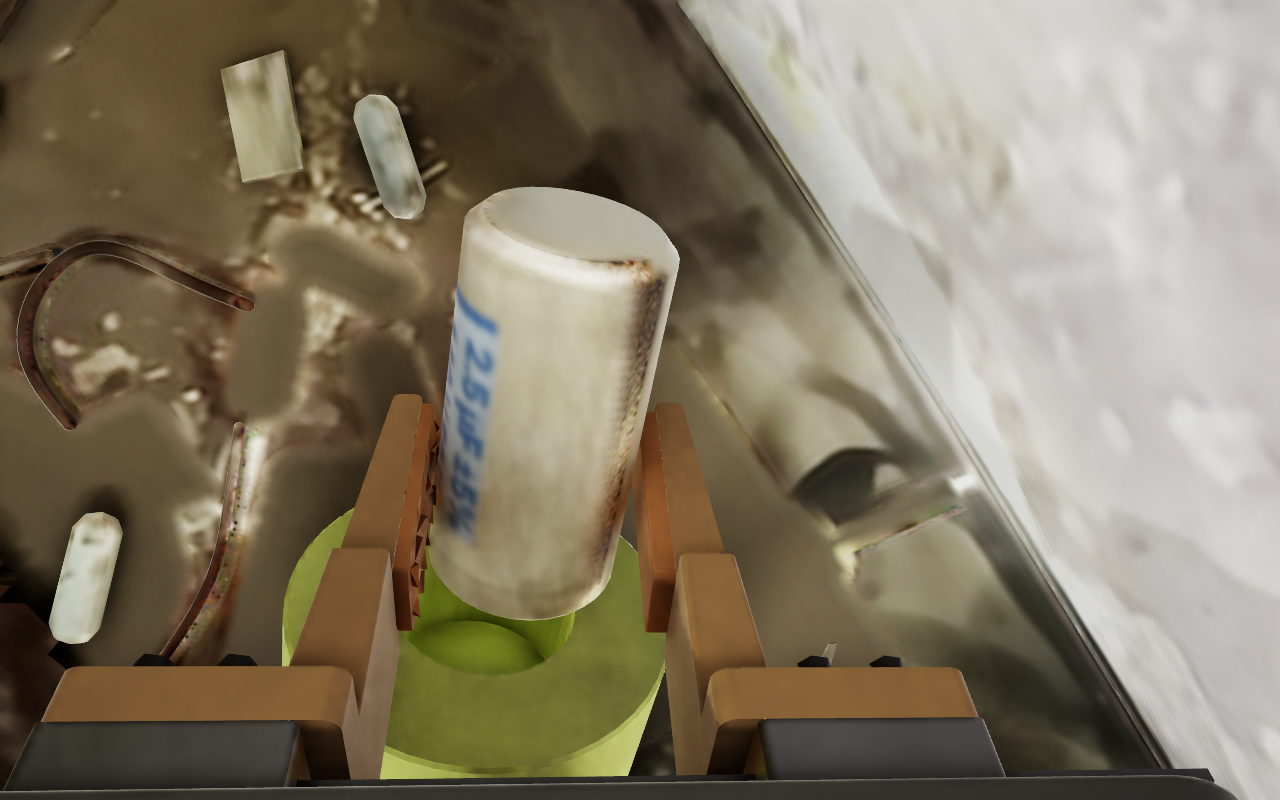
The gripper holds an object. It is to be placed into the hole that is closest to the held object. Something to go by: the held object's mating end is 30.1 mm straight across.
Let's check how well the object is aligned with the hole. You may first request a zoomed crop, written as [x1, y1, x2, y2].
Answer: [160, 80, 880, 800]
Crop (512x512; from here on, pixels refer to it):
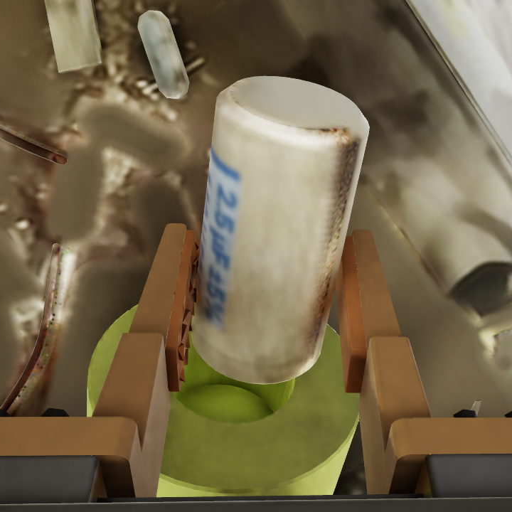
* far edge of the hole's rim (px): x=240, y=327
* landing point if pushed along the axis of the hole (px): x=246, y=390
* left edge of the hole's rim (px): x=167, y=360
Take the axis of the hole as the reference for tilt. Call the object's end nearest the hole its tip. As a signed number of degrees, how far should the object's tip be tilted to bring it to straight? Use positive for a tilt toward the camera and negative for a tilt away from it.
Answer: -3.3°
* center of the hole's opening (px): x=231, y=371
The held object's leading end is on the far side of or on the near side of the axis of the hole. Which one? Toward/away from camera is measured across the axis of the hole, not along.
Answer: near side
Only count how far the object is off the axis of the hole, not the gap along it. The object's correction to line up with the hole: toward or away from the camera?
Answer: Away
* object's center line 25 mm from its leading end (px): x=273, y=250
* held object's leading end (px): x=256, y=339
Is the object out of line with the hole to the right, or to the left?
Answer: right
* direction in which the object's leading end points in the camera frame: [-0.21, 0.84, 0.50]
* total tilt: 3.4°
